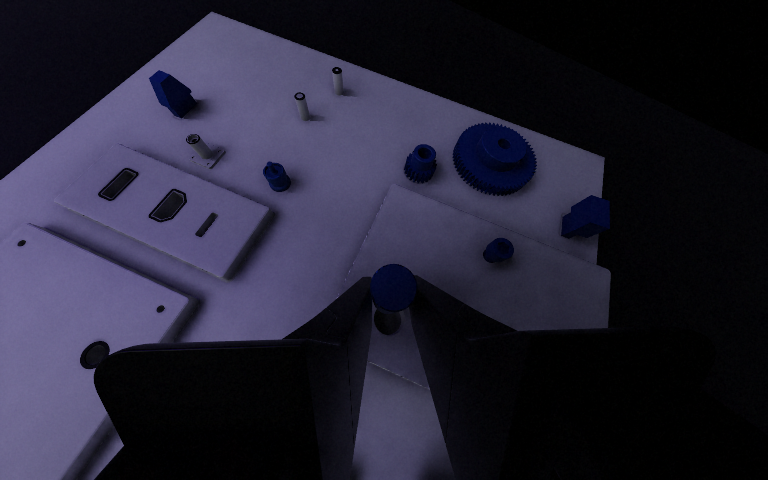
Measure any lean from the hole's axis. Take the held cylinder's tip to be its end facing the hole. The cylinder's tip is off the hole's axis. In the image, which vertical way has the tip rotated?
Up

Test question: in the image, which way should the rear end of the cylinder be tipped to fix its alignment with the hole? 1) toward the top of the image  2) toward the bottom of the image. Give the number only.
1

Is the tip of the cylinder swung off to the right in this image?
Yes.

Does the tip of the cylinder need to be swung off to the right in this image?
No.

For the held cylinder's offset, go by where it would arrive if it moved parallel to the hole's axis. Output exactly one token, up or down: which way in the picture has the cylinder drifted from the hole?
up

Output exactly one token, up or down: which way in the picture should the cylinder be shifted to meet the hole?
down

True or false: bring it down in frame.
True

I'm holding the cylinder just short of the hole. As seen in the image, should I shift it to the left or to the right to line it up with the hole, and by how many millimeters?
To the right, 1.4 mm

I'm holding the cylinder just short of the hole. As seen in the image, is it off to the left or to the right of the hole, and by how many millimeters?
To the left, 1.4 mm
